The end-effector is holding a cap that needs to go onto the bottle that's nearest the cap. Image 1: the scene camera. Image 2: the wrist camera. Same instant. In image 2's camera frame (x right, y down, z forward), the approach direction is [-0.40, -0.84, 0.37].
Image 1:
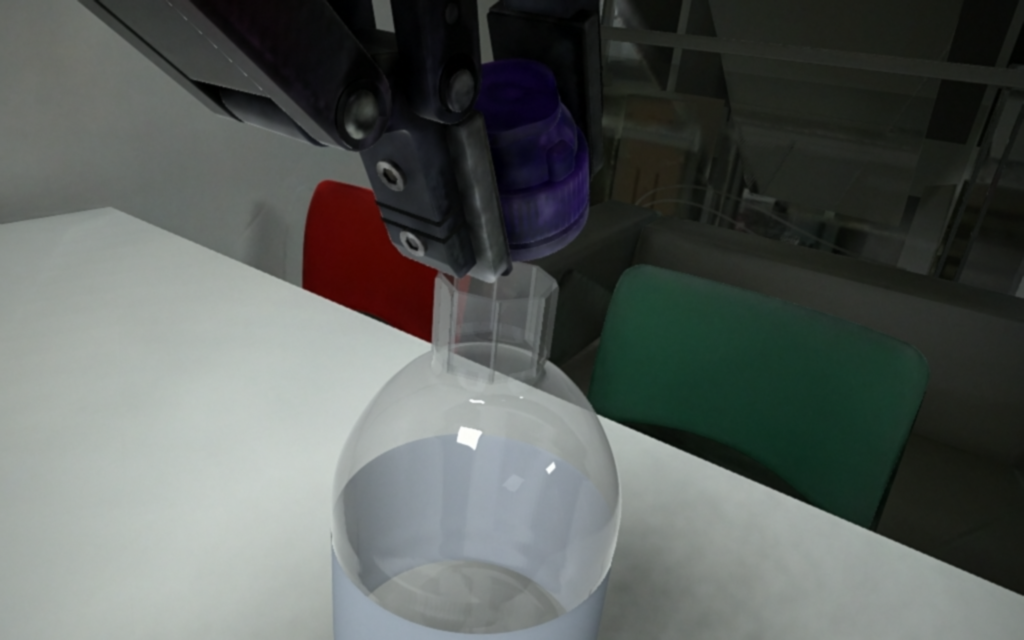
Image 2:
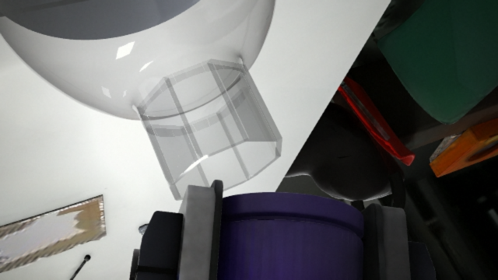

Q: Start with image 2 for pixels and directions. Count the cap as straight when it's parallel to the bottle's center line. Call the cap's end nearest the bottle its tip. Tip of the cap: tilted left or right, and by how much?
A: Right by 27°
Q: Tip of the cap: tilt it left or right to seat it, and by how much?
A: Left by 27°
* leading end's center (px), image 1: (513, 209)
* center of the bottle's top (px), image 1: (498, 277)
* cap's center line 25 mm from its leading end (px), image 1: (504, 109)
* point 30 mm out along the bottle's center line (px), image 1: (511, 137)
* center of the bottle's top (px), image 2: (227, 170)
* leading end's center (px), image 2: (284, 215)
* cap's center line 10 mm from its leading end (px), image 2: (282, 264)
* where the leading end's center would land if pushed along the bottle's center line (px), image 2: (256, 158)
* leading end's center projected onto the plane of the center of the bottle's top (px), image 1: (508, 268)
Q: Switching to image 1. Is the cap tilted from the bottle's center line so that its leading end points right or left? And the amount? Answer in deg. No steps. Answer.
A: right, 8 degrees
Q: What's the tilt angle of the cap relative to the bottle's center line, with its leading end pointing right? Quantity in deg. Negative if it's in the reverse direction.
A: 8
